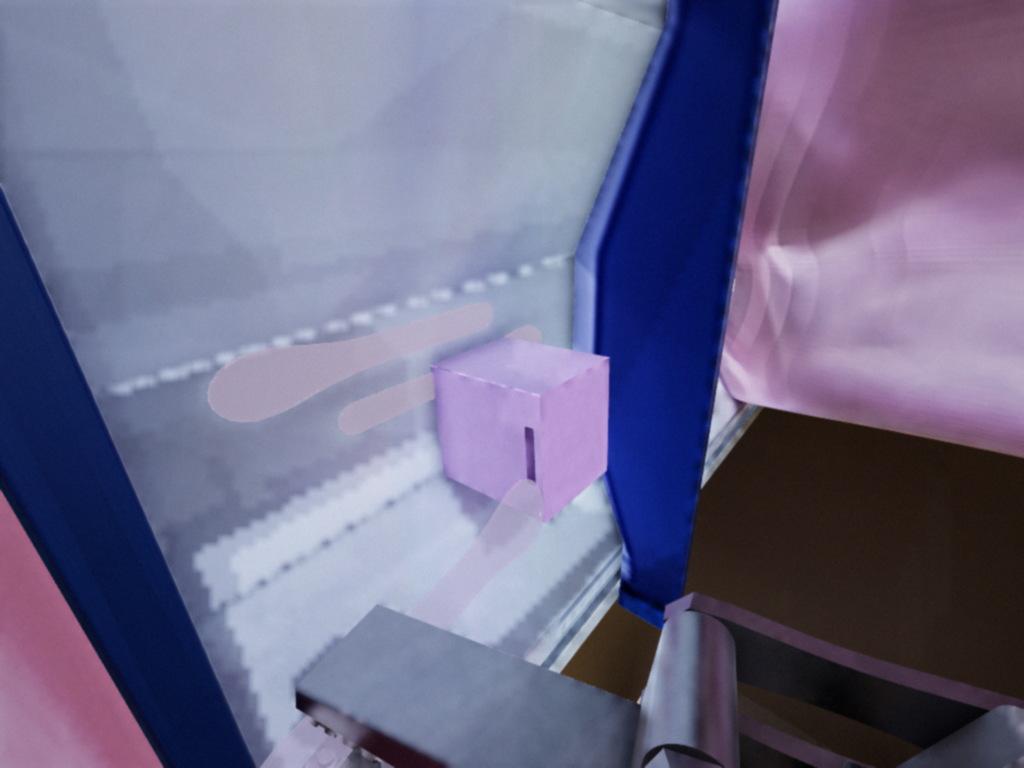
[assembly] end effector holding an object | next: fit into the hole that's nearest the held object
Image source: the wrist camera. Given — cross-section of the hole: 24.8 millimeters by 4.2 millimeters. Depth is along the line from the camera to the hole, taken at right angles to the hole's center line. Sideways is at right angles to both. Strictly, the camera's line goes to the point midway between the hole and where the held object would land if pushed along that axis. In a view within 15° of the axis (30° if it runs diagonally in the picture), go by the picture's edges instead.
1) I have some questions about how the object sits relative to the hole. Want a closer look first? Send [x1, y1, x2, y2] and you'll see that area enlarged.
[380, 410, 640, 670]
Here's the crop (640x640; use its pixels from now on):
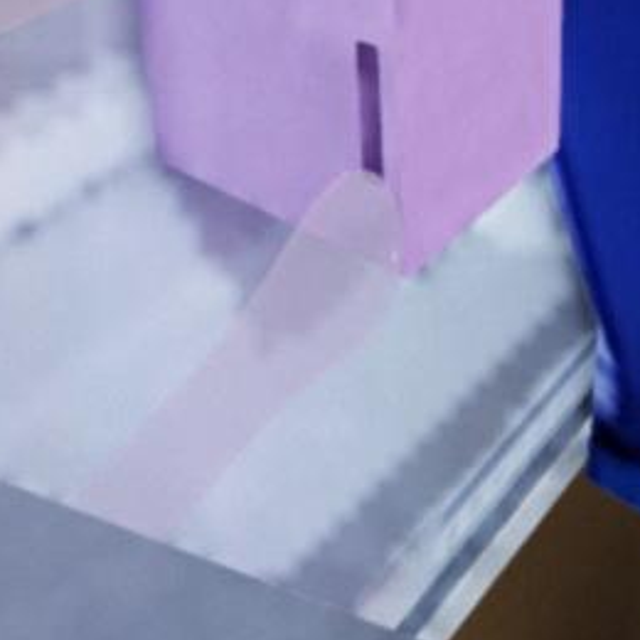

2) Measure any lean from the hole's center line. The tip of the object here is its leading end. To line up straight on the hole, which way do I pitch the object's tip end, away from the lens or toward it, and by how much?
Toward the lens, 16°

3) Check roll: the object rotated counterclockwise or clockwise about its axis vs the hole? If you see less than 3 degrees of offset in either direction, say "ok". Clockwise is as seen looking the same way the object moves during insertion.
Counterclockwise
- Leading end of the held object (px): (395, 208)
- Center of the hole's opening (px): (370, 115)
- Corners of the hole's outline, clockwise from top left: (355, 39), (377, 46), (384, 188), (362, 179)
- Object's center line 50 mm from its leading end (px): (235, 390)
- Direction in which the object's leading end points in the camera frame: [0.43, -0.23, 0.87]
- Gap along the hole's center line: 0.5 mm
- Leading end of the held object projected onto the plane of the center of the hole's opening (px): (397, 207)
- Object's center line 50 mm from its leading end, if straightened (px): (154, 398)
